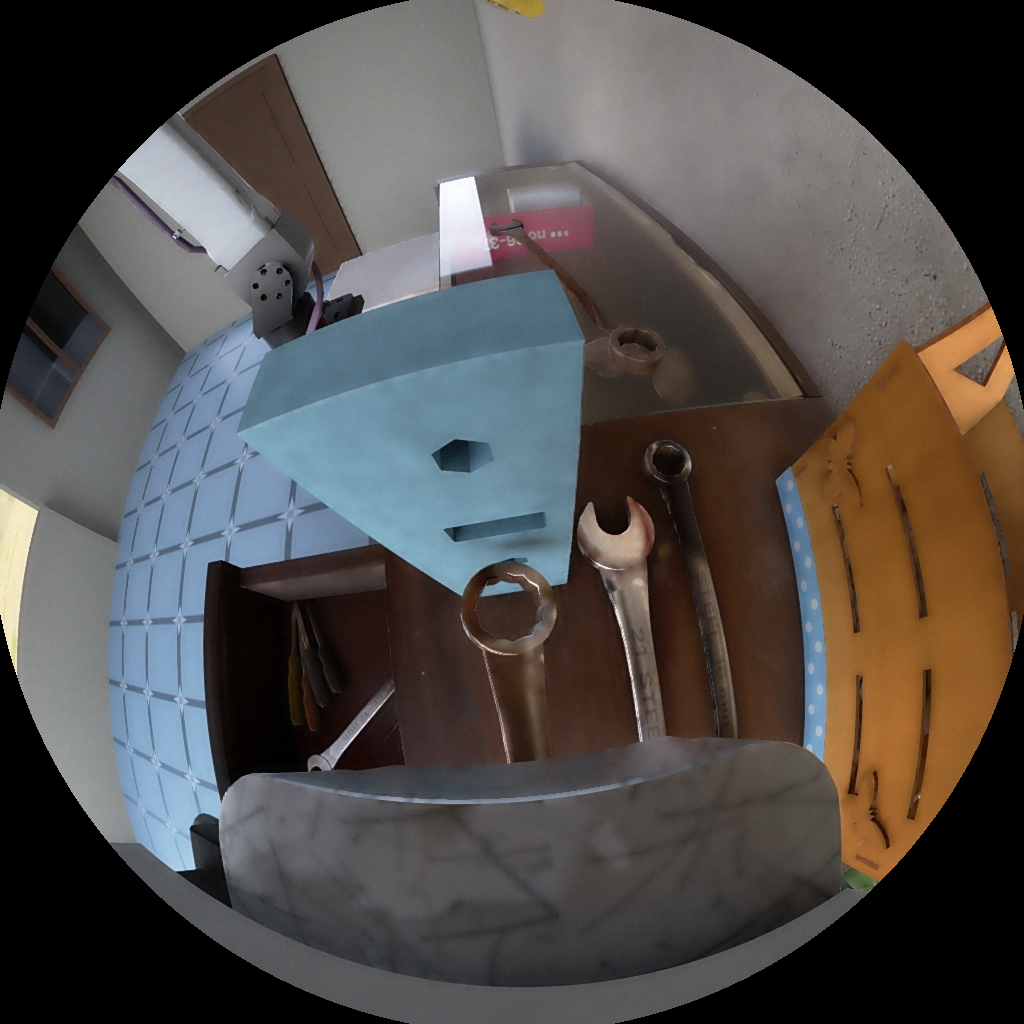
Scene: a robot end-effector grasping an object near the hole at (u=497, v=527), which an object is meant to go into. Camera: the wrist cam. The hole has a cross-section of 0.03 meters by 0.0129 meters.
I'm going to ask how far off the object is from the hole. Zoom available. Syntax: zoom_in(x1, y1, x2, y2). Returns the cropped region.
zoom_in(280, 370, 660, 750)
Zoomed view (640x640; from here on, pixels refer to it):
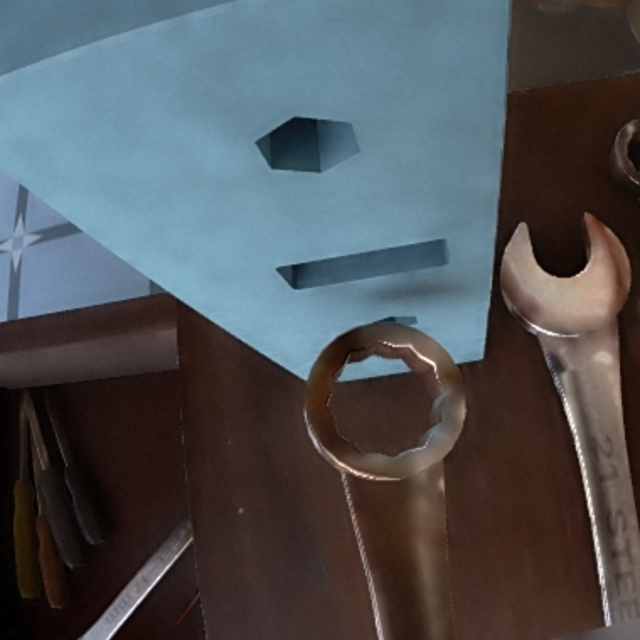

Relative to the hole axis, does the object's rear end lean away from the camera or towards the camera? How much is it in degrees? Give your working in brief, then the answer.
If it were straight, the object would be seen about 75° from end-on
It's seen about 75° from end-on
Its rear end leans 75 - 75 = 0°
Answer: 0°

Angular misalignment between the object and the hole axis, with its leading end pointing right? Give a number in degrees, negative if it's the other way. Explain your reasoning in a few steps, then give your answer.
Leading end at [373, 328]
50 mm back along its center line: [409, 586]
If it were straight, that would be at [408, 586]
The difference has a component of 1.2 px right
At about 5.52 px/mm, that's 1.2 / 5.52 = 0.2 mm
Its rear end leans asin(0.2 / 50) = 0° that way
Answer: 0

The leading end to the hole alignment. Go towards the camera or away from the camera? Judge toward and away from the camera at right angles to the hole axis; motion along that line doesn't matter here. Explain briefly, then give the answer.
Leading end at [373, 328], hole at [365, 266]
Gap along the axis ≈ 7.6 mm
Pushed straight in, it lands at [368, 292]
Its miss has a component of 26.4 px away from the camera
Scale that way ≈ 1.79 px/mm
Offset = 26.4 / 1.79 = 14.7 mm
Answer: Towards

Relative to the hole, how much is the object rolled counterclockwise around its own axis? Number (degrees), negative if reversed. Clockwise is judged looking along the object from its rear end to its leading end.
-15

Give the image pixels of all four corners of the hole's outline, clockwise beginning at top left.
[273, 267], [448, 237], [451, 264], [294, 290]

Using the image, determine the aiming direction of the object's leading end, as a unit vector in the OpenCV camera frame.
[-0.14, -0.91, 0.40]
